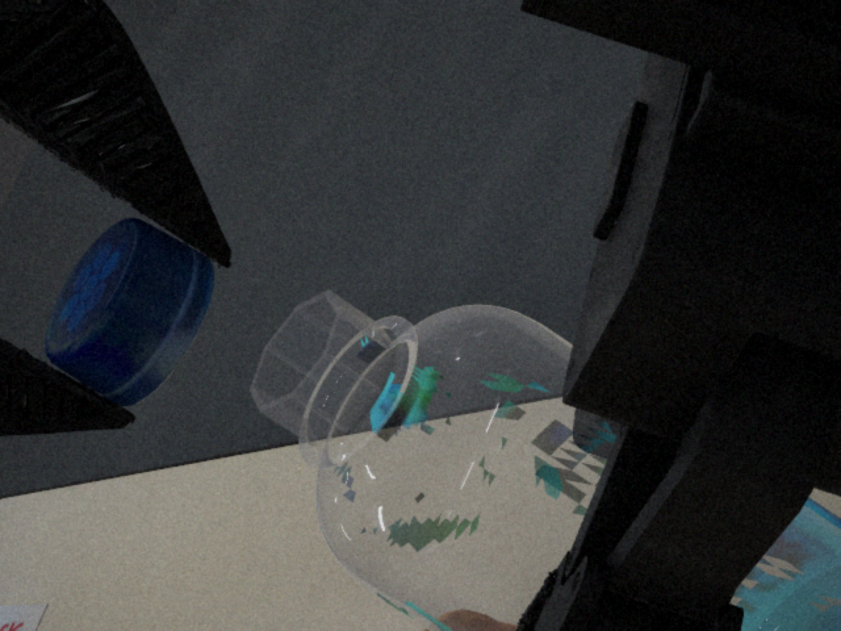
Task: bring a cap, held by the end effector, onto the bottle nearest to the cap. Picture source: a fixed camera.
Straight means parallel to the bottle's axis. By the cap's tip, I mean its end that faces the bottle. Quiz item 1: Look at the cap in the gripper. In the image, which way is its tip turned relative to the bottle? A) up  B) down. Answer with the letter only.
A

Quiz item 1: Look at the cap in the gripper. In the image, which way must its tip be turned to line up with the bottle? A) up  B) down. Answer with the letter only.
B

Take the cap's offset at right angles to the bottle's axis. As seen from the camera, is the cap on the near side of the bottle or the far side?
far

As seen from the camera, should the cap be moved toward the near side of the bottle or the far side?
near

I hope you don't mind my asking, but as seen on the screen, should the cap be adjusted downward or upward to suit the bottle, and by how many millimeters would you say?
Upward, 10.2 mm

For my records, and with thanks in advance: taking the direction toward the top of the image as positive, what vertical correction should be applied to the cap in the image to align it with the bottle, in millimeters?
+10.2 mm

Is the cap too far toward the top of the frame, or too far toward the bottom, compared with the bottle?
Too far toward the bottom
